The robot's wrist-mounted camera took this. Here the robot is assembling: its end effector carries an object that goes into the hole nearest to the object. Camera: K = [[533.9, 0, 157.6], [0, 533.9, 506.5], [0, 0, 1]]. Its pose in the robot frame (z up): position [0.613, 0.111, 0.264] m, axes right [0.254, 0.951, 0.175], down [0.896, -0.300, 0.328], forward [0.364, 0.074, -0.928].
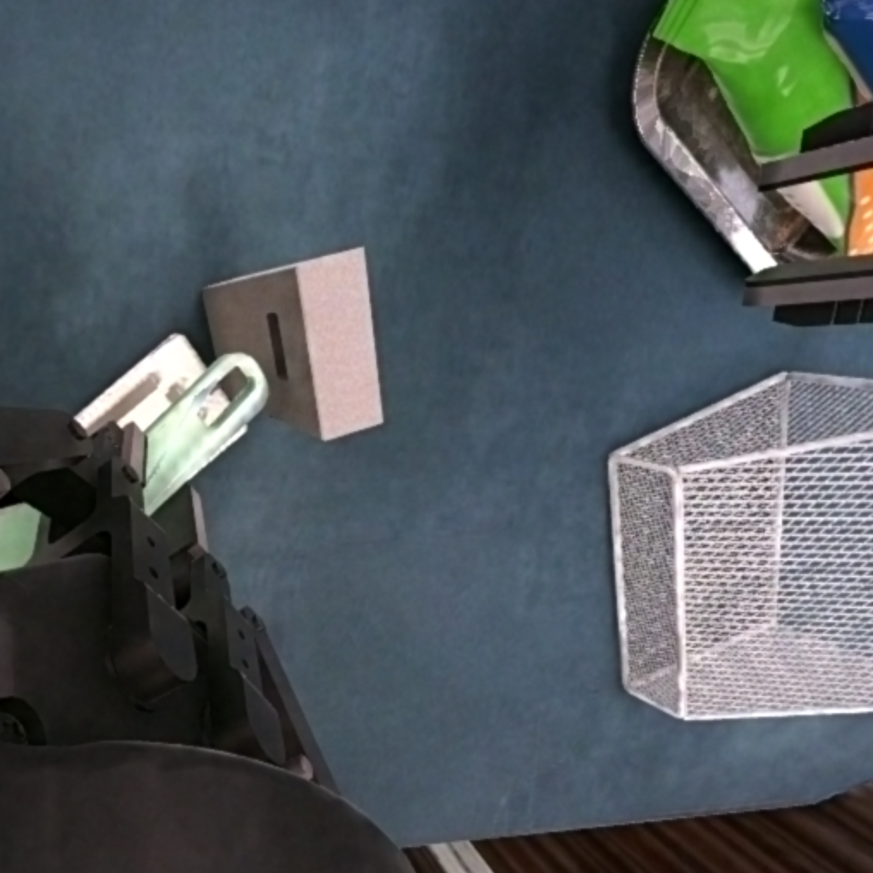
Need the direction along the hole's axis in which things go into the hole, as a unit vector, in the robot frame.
[0.00, 1.00, 0.00]

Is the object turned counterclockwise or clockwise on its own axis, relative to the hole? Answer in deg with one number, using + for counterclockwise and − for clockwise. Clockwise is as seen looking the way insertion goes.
-0.4

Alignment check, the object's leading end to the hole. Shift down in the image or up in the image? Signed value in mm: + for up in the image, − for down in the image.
4

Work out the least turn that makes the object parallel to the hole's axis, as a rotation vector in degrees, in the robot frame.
[8, 0, -25]

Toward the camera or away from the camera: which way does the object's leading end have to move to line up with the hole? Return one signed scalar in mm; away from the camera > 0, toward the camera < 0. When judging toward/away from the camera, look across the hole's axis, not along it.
1

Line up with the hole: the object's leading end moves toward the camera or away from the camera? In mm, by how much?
away, 1 mm

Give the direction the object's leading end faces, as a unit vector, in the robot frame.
[-0.42, 0.90, -0.14]

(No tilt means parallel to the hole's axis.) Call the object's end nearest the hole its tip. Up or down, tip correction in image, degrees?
Down 25.9°

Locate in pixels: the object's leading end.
(255, 367)

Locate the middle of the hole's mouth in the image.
(277, 347)

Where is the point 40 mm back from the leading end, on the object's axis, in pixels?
(170, 448)

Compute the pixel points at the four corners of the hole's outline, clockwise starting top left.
(266, 313), (277, 312), (288, 381), (277, 378)

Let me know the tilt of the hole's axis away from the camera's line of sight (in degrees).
69.4°

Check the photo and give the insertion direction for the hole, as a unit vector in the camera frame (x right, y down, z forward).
[0.95, -0.30, 0.07]

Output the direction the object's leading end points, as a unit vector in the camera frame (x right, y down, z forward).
[0.72, -0.69, 0.05]

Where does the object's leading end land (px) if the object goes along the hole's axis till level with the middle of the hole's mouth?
(281, 359)

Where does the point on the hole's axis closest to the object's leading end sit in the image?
(251, 355)
